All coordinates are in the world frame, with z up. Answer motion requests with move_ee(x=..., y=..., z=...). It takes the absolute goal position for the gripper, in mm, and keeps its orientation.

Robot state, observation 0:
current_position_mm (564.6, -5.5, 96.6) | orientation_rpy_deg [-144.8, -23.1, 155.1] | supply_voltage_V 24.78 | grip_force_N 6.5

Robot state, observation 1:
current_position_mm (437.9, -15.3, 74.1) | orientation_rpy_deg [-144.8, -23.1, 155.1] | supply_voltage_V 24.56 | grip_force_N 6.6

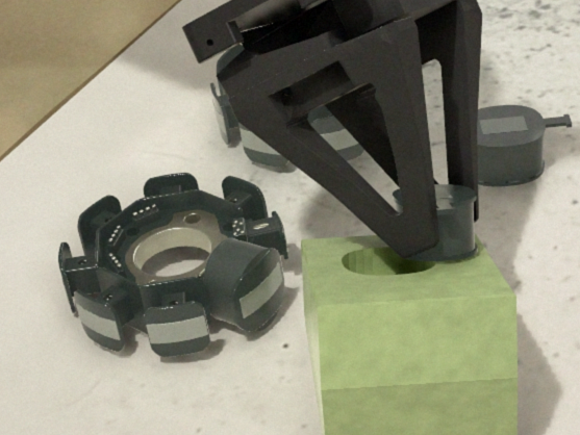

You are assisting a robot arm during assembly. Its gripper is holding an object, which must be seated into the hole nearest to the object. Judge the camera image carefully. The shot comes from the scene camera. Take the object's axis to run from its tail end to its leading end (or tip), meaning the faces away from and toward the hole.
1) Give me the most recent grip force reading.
6.6 N
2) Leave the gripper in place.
move_ee(x=437.9, y=-15.3, z=74.1)
